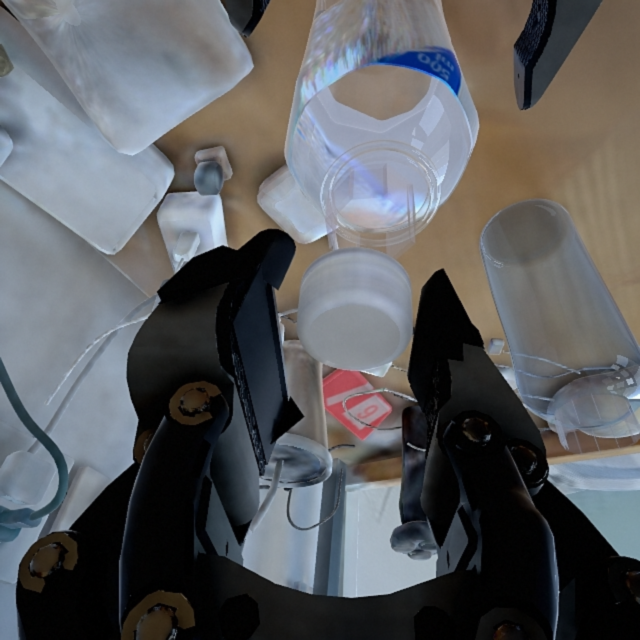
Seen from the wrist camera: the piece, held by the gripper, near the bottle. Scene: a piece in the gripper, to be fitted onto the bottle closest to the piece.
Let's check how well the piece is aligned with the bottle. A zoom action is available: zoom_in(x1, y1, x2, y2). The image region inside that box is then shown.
zoom_in(200, 120, 440, 360)
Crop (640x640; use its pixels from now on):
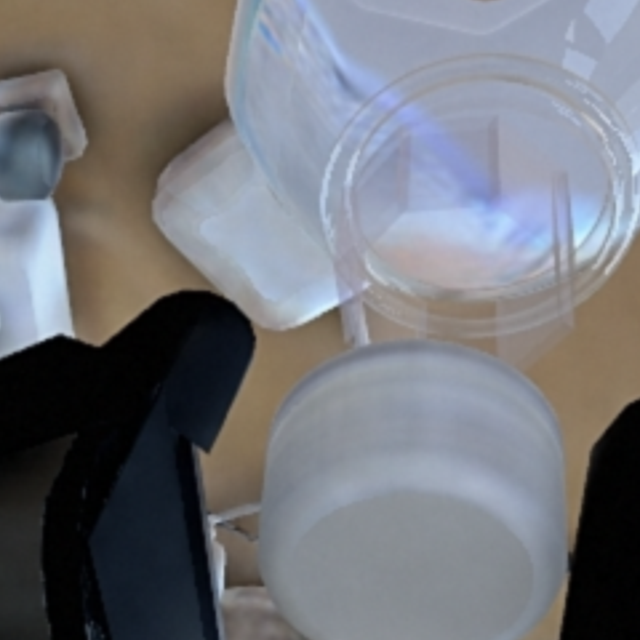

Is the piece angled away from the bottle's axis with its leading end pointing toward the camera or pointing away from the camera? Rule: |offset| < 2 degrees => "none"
none

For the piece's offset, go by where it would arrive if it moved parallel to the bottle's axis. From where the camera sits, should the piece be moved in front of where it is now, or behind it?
in front

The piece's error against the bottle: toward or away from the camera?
Away

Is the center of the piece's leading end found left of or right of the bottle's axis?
Left
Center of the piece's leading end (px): [414, 453]
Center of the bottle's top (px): [455, 298]
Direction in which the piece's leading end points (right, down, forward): [0.07, -0.72, 0.69]
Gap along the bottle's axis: 6.7 mm
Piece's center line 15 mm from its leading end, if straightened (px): [410, 562]
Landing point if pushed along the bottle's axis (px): [415, 409]
